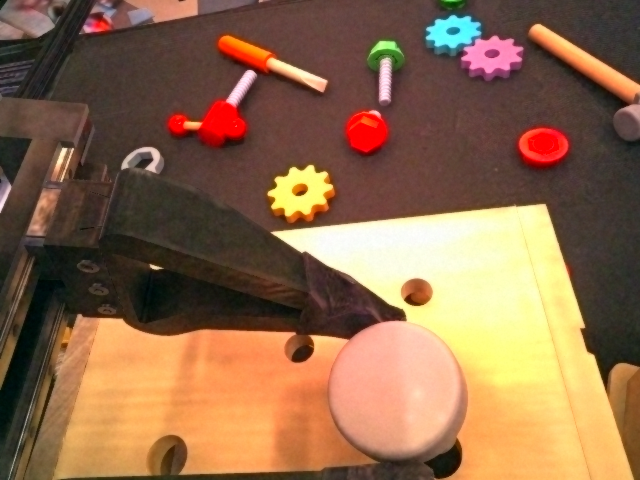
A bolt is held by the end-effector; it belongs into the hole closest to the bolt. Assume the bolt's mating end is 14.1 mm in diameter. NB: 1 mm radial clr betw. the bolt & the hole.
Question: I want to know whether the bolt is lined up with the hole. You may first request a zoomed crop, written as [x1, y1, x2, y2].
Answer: [380, 330, 530, 480]
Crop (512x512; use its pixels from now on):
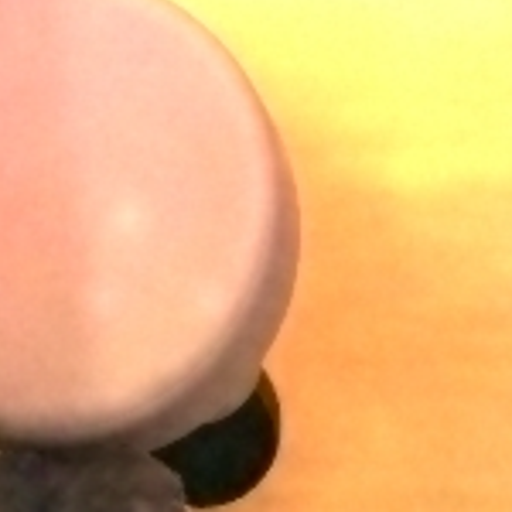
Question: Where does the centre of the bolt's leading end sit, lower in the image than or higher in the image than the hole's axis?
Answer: Higher
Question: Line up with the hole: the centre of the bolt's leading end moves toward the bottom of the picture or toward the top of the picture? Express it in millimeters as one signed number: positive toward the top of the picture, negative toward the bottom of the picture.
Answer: -5
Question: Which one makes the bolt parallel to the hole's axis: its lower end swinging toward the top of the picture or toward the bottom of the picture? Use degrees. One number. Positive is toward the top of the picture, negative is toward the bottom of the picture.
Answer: -1
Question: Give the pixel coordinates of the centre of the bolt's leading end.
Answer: (190, 348)
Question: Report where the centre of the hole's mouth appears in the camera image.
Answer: (192, 413)
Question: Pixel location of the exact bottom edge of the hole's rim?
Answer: (204, 508)
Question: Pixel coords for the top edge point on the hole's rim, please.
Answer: (180, 324)
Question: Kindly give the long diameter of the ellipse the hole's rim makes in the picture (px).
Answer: 188
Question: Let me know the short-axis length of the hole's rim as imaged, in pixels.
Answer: 169
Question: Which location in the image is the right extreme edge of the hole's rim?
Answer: (280, 409)
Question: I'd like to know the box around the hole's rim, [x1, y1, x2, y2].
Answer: [105, 325, 280, 508]
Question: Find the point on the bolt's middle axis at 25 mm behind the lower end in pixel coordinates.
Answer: (131, 286)
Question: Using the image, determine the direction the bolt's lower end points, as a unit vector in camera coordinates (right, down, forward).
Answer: [0.38, 0.51, 0.77]
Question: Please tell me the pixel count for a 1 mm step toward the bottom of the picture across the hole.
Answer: 11.3
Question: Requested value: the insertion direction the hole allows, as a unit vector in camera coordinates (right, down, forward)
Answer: [0.20, 0.56, 0.80]
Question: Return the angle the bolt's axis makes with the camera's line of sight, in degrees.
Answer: 15
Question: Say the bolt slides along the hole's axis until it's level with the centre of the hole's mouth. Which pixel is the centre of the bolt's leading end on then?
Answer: (191, 354)
